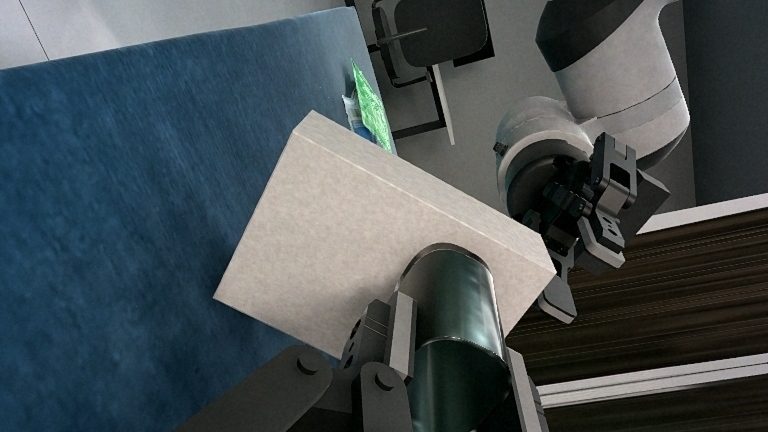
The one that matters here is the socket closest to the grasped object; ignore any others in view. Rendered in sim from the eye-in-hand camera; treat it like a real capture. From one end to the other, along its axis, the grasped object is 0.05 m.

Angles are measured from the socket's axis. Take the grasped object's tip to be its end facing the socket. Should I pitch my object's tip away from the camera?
Yes.
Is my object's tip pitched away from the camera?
No.
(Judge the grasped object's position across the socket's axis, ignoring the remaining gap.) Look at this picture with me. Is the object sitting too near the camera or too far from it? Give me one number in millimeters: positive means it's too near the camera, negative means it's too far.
+4.7 mm
